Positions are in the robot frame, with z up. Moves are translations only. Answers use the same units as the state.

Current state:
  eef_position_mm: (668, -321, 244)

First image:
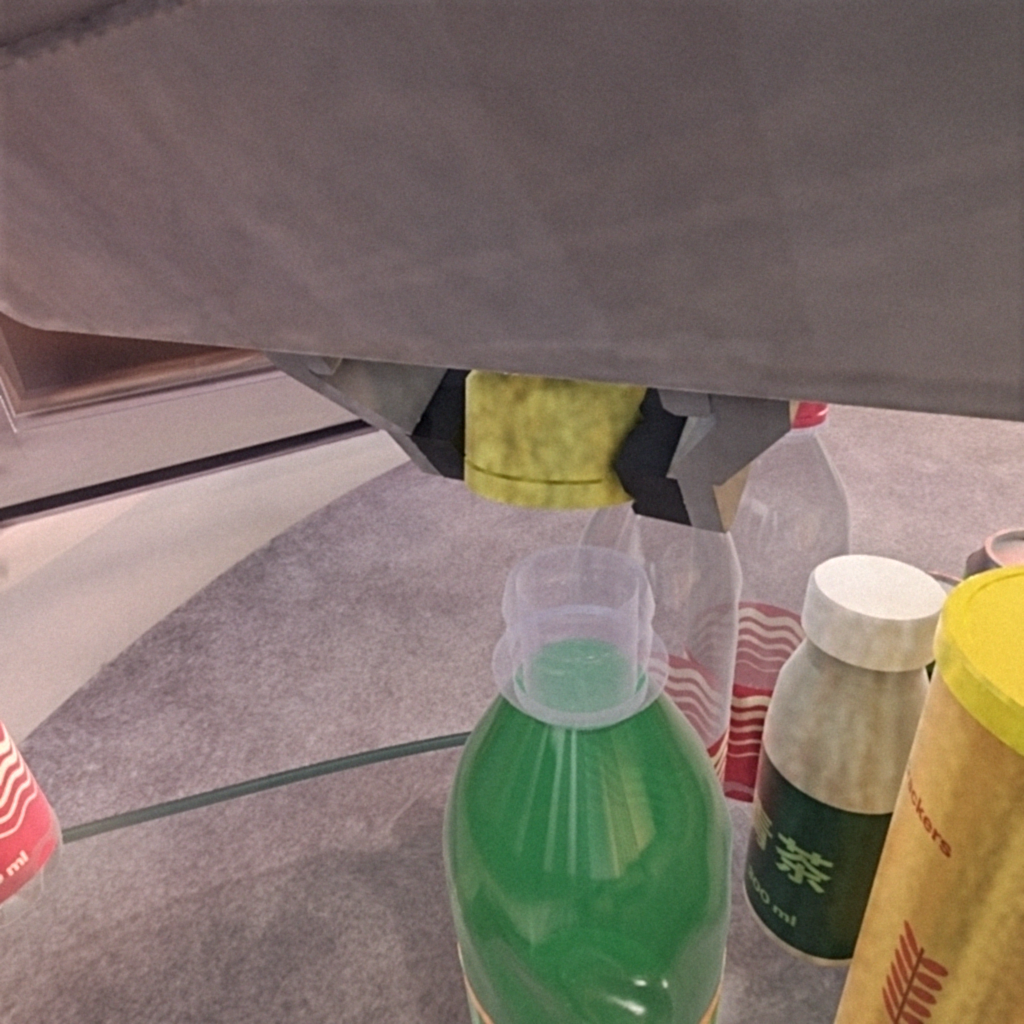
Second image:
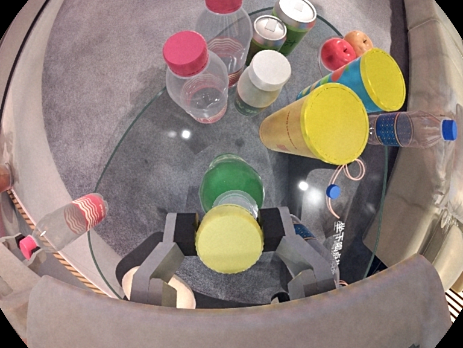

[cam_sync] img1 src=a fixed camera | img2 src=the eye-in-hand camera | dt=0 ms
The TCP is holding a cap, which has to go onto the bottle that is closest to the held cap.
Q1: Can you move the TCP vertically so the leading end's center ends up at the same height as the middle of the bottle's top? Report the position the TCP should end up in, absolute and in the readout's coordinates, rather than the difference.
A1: (668, -321, 227)
